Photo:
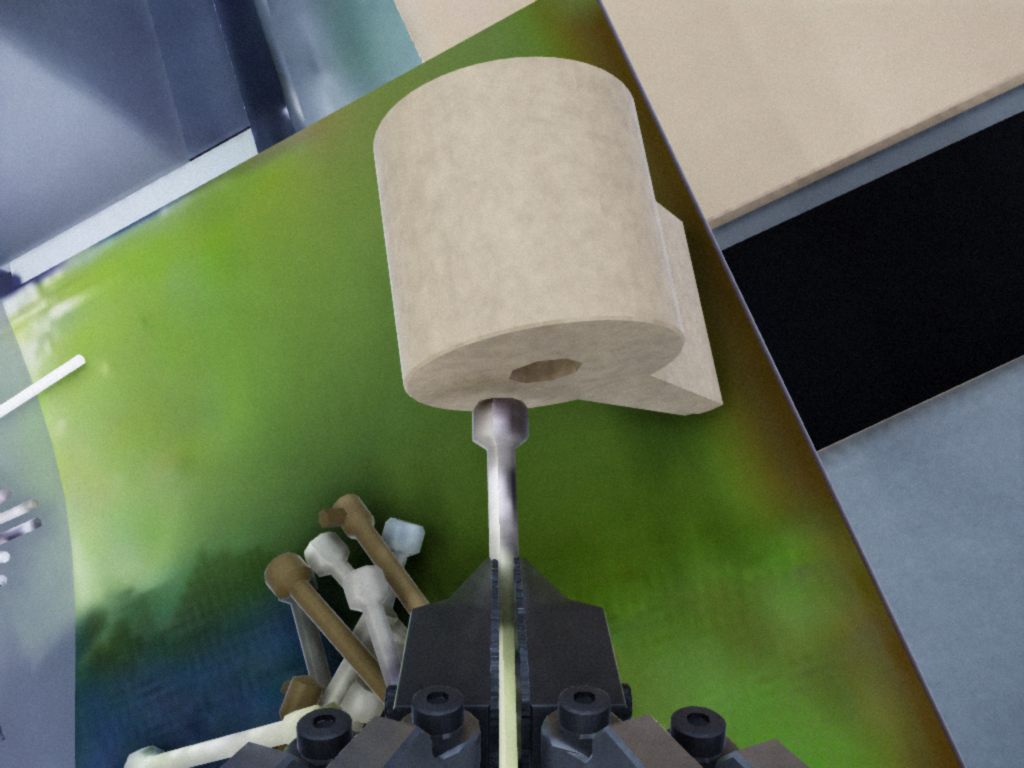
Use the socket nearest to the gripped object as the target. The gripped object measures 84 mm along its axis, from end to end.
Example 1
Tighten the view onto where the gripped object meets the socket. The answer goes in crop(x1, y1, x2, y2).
crop(350, 310, 670, 630)
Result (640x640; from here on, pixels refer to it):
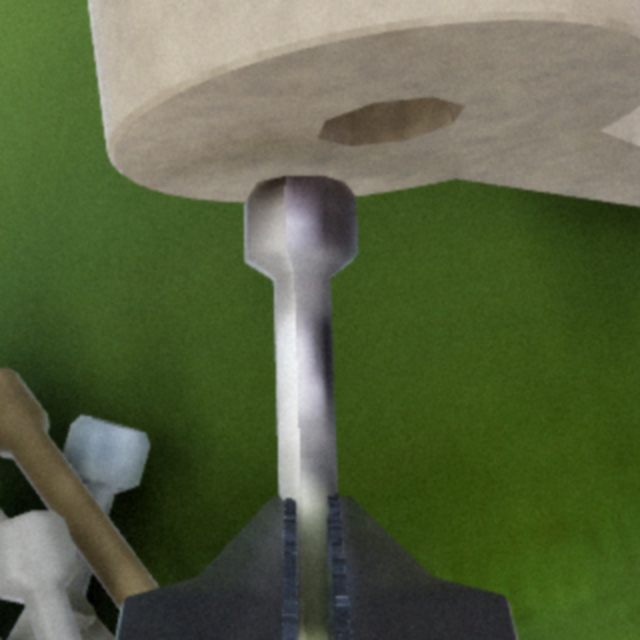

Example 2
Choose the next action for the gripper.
Swing the gripped object's tail end 6.9 degrees right, pivoting on its leading end. Move the gripped object 9.8 mm right and 2.5 mm away from the camera. Then guide it straight in.

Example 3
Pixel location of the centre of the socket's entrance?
[390, 122]

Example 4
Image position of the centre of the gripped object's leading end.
[299, 186]

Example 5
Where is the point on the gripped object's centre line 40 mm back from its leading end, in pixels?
[312, 612]

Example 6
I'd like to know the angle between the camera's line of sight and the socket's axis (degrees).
73.8 degrees

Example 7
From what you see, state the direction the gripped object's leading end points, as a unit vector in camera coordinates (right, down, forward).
[-0.03, -0.96, 0.27]

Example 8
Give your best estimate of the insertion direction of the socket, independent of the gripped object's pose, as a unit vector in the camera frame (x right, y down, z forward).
[-0.15, -0.95, 0.27]

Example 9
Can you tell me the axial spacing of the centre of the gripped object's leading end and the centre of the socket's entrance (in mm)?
5.6 mm

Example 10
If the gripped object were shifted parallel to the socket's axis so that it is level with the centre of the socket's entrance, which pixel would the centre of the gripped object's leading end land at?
[290, 131]

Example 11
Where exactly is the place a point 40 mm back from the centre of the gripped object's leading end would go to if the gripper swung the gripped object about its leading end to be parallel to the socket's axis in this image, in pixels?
[364, 607]
